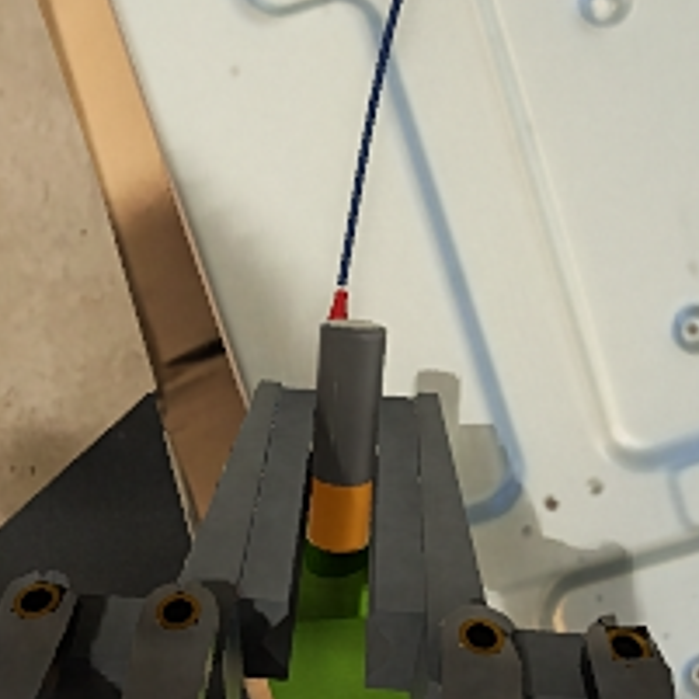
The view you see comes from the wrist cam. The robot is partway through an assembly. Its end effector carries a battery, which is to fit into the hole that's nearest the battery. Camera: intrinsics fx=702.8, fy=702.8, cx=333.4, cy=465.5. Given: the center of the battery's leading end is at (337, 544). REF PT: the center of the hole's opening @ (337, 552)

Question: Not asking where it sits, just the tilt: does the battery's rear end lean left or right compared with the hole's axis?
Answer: right
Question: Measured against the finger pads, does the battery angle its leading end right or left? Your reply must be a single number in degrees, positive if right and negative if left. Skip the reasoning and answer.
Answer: 0
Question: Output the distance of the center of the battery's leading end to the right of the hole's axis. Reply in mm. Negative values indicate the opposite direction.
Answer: +0.3
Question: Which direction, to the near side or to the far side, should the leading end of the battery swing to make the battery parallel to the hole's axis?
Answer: far side
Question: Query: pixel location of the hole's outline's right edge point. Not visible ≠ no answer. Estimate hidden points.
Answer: (373, 544)
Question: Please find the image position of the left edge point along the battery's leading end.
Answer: (310, 544)
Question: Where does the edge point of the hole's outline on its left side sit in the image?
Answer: (301, 559)
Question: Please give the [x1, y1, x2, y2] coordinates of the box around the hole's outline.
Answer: [301, 527, 373, 578]
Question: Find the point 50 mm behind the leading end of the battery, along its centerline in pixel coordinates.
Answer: (353, 325)
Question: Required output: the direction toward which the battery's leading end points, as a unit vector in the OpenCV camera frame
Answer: [-0.06, 0.93, 0.36]
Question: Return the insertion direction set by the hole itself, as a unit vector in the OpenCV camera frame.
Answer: [0.15, 0.80, 0.57]
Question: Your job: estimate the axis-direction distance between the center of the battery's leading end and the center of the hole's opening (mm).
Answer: 2.7 mm
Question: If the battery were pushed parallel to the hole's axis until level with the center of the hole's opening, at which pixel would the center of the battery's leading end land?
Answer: (339, 553)
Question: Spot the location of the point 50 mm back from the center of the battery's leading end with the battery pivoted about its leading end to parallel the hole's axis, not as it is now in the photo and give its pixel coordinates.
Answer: (297, 347)
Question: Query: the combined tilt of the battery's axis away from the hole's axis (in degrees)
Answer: 19 degrees
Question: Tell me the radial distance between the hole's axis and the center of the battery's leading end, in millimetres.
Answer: 0.5 mm
